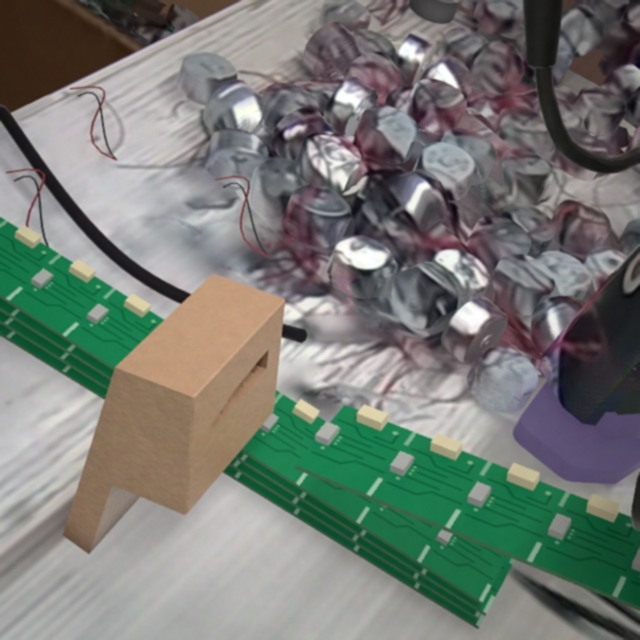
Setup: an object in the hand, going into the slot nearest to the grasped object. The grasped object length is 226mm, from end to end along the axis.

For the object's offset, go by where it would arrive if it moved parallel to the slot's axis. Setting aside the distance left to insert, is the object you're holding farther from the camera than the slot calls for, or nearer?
Nearer

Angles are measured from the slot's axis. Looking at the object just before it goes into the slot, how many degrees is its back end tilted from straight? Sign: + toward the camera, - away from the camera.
+2°

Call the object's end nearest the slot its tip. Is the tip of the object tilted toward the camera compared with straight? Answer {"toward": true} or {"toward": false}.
{"toward": false}

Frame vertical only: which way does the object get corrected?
Toward the top

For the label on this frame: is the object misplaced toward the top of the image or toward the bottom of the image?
Bottom
